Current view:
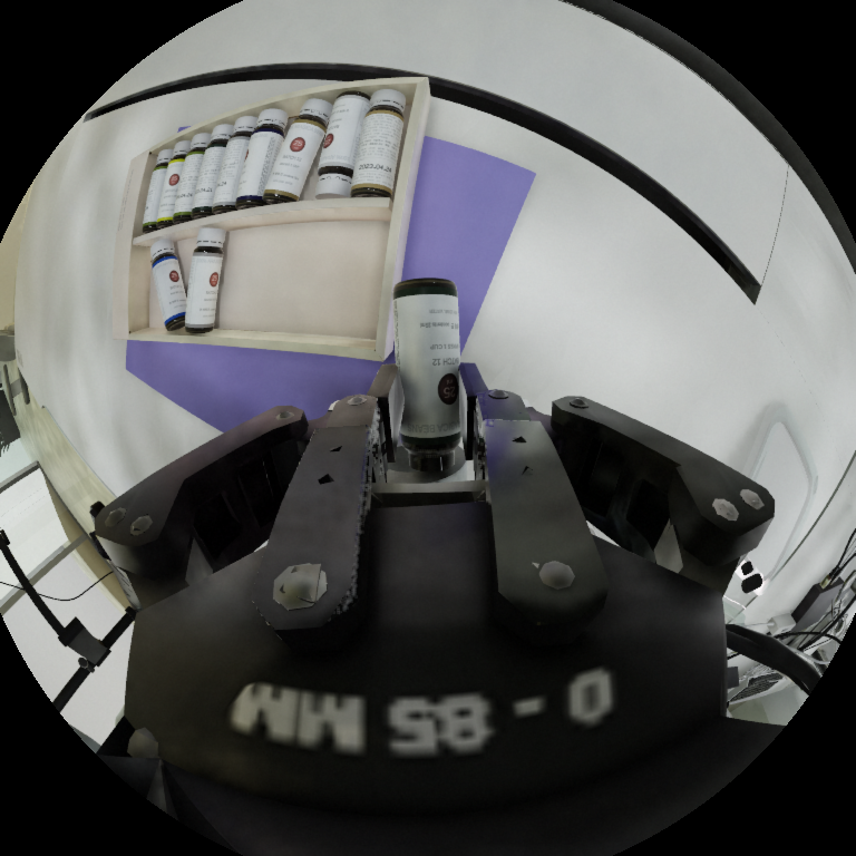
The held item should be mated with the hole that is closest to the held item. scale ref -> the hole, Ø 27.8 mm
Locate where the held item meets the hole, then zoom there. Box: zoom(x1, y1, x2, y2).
zoom(250, 180, 650, 580)
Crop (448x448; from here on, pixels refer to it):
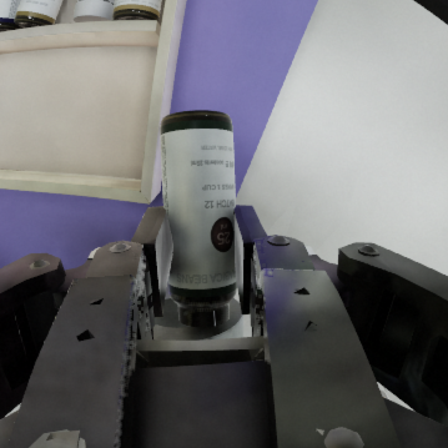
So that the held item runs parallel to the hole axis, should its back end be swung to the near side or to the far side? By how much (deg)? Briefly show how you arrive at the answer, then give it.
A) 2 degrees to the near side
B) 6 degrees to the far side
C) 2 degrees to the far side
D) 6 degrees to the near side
If it were straight, the held item would be seen about 63° from end-on
It's seen about 69° from end-on
Its back end leans 69 - 63 = 6° to the far side, so its leading end points to the near side
=> D
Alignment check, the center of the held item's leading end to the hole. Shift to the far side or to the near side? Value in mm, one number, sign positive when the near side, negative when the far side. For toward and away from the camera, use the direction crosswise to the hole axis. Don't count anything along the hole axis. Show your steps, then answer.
Leading end at [204, 317], hole at [181, 310]
Gap along the axis ≈ 2.9 mm
Pushed straight in, it lands at [204, 324]
Its miss has a component of 15.3 px to the near side
Scale that way ≈ 1.19 px/mm
Offset = 15.3 / 1.19 = 12.9 mm
=> -12.9
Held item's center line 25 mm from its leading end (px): [201, 248]
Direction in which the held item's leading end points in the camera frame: [0.04, 0.97, 0.25]
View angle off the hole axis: 64 degrees
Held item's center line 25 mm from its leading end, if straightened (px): [201, 250]
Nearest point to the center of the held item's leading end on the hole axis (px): [180, 304]
